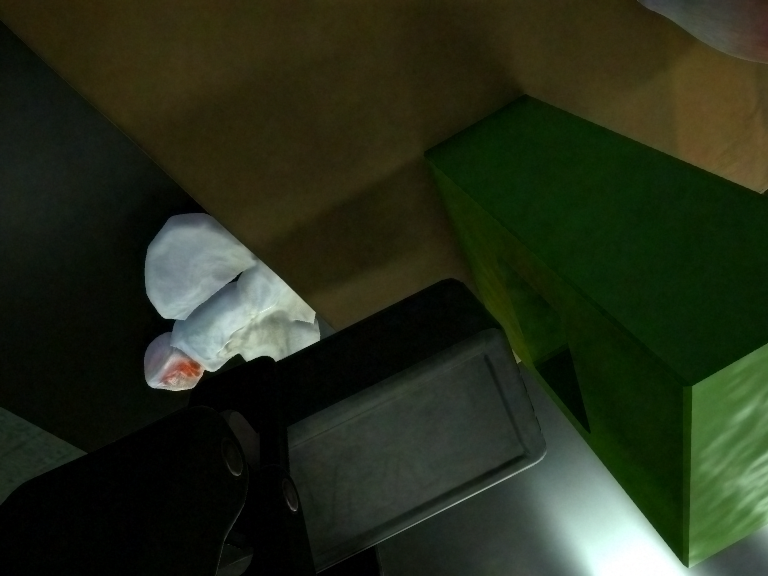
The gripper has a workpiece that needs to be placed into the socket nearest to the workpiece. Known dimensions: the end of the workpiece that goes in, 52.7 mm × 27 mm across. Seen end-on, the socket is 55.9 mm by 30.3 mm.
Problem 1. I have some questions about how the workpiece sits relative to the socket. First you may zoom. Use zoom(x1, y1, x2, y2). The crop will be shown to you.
zoom(250, 136, 690, 576)
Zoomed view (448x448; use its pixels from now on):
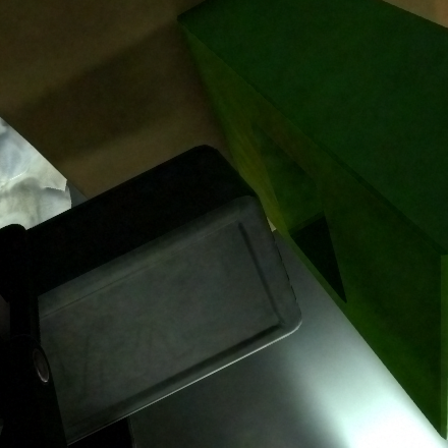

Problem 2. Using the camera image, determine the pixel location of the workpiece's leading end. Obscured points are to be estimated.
(263, 233)

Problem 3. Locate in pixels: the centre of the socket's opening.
(300, 215)

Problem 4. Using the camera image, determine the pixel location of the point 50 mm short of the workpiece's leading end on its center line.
(90, 320)

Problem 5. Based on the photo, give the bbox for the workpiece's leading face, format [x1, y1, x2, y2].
[217, 138, 308, 325]

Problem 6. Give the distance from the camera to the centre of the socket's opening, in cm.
13.7 cm

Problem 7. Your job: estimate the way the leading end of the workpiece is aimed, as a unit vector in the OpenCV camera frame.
[0.89, -0.45, 0.01]

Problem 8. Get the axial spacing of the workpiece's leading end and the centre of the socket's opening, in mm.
12 mm

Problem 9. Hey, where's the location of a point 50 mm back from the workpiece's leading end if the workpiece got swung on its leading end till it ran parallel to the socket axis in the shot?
(96, 328)

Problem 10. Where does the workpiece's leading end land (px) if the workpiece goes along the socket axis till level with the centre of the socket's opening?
(302, 211)

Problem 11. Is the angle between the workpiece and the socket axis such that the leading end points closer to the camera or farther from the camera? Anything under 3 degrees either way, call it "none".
none

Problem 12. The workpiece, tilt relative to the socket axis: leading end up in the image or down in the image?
Down

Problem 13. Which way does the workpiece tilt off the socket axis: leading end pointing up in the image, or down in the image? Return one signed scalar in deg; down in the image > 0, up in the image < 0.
3

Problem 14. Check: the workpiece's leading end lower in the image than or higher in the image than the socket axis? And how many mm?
Higher, 1 mm

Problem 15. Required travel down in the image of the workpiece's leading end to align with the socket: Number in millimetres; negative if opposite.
1

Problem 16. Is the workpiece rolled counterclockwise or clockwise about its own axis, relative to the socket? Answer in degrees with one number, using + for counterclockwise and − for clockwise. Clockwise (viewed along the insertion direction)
7

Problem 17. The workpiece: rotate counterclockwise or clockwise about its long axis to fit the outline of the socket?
Clockwise

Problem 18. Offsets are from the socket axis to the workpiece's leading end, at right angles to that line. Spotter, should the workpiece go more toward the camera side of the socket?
No

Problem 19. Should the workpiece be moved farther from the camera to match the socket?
Yes
